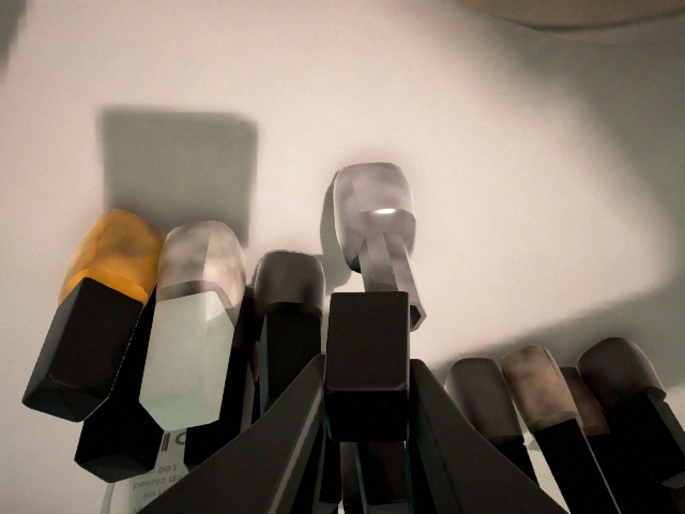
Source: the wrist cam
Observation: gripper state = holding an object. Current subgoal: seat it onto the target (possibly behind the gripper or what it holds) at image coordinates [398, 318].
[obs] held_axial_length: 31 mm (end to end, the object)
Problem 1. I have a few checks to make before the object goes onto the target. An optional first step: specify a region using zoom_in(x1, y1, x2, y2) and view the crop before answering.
zoom_in(240, 244, 510, 514)
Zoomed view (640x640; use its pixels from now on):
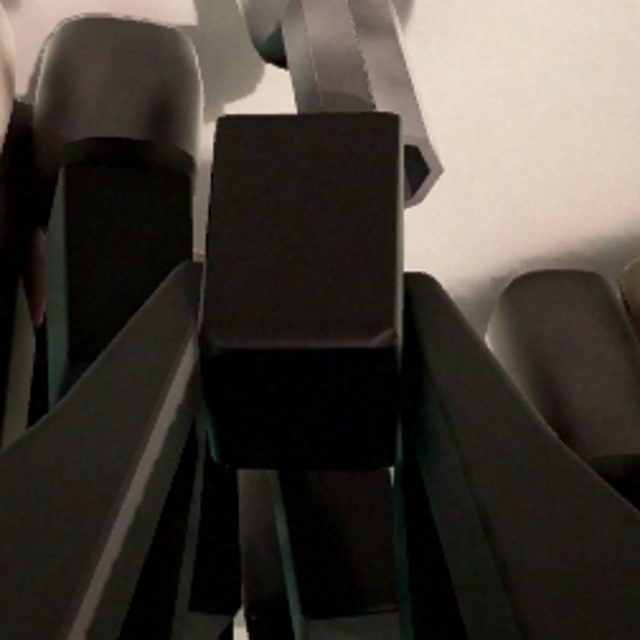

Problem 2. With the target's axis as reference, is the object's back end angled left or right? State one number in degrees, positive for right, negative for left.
-7

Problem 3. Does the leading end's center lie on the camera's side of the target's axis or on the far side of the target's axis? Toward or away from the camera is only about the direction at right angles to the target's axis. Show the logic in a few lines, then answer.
Leading end at (311, 190), target at (377, 176)
Gap along the axis ≈ 4.1 mm
Pushed straight on, it lands at (306, 162)
Its miss has a component of 28.2 px towards the camera
Scale that way ≈ 6.01 px/mm
Offset = 28.2 / 6.01 = 4.7 mm
Answer: camera's side

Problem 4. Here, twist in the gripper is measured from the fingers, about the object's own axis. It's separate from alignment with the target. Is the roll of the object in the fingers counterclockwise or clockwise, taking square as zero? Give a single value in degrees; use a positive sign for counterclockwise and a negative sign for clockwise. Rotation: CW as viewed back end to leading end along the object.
5

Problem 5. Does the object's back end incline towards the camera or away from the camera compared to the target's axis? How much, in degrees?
towards, 14 degrees

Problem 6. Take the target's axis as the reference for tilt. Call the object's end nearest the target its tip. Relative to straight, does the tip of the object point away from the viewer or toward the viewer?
away
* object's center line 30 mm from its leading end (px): (301, 400)
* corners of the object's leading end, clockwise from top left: (213, 114), (403, 111), (404, 262), (228, 262)
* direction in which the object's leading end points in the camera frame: [0.08, -0.47, 0.88]
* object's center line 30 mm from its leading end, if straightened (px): (359, 447)
